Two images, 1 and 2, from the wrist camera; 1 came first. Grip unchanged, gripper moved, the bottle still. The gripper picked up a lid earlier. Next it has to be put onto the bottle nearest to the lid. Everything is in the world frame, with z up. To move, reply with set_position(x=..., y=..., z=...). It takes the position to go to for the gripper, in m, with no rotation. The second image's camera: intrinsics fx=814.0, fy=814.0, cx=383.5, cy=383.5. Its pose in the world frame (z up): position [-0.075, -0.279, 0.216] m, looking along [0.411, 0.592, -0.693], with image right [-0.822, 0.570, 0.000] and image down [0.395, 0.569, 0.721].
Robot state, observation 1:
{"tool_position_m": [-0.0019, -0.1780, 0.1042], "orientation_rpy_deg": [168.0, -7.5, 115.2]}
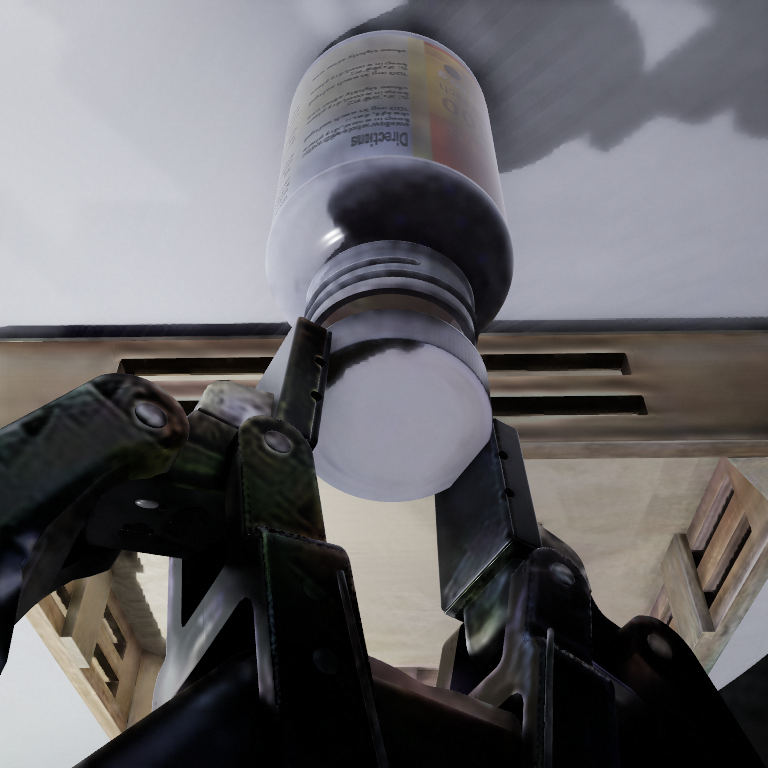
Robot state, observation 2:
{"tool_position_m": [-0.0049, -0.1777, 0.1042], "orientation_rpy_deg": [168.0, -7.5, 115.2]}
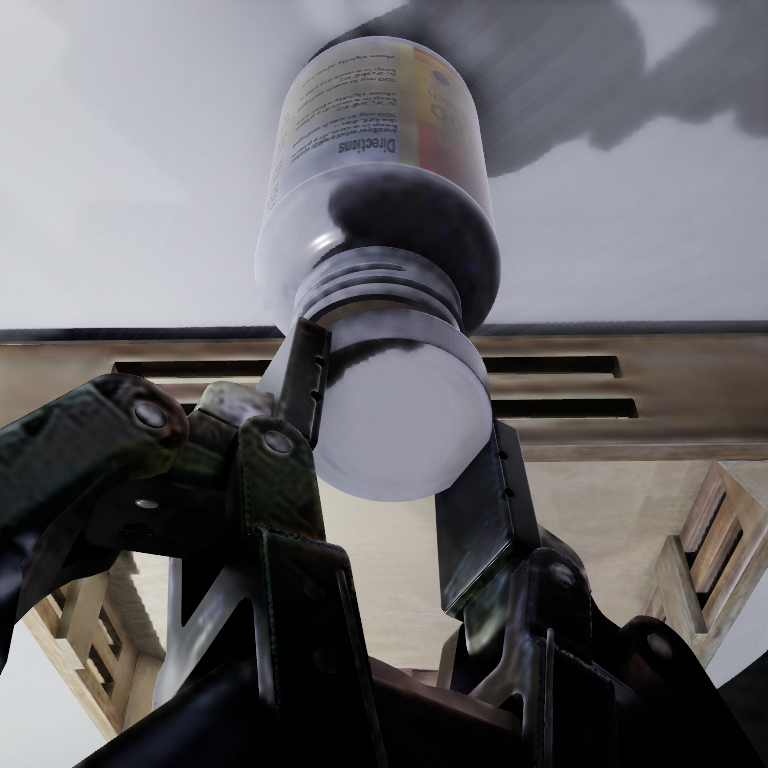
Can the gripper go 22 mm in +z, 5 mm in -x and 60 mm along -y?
set_position(x=-0.0099, y=-0.2377, z=0.1262)
